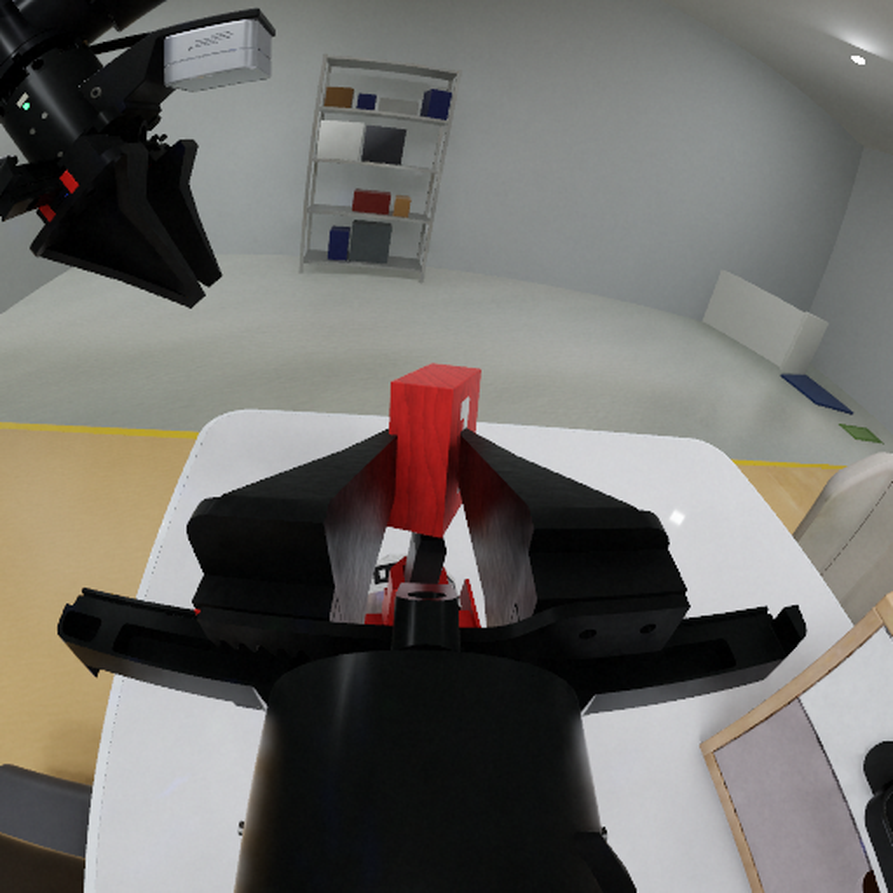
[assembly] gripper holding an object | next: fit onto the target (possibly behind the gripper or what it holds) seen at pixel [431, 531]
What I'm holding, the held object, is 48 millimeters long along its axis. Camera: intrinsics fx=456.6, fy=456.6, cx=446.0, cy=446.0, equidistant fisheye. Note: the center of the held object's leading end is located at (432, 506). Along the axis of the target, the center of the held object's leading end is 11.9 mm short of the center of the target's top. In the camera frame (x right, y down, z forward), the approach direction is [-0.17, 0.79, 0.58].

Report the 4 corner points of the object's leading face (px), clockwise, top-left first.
(424, 481), (470, 489), (442, 538), (386, 526)

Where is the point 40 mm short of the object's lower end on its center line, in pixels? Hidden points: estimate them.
(439, 398)

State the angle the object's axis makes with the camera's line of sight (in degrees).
63°

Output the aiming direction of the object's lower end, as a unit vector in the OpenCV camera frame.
[-0.07, 0.94, 0.33]

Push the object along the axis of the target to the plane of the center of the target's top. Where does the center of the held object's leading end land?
(427, 529)

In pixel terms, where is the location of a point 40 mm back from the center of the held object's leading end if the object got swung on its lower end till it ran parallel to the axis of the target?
(452, 413)

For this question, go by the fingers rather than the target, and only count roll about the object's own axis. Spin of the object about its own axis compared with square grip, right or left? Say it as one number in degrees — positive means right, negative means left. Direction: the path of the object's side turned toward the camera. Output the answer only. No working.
-17

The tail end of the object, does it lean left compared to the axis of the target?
Yes

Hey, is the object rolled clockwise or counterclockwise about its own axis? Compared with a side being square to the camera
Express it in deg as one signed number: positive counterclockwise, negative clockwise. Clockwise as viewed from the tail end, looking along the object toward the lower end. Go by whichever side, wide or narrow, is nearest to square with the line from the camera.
-16

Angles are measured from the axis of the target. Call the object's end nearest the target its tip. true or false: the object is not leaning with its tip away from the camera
true

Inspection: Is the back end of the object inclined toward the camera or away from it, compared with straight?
The back end is inclined 16° away from the camera.

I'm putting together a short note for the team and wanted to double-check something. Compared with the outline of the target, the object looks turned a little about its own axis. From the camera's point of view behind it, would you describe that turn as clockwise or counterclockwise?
Clockwise

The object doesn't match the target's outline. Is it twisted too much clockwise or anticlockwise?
clockwise
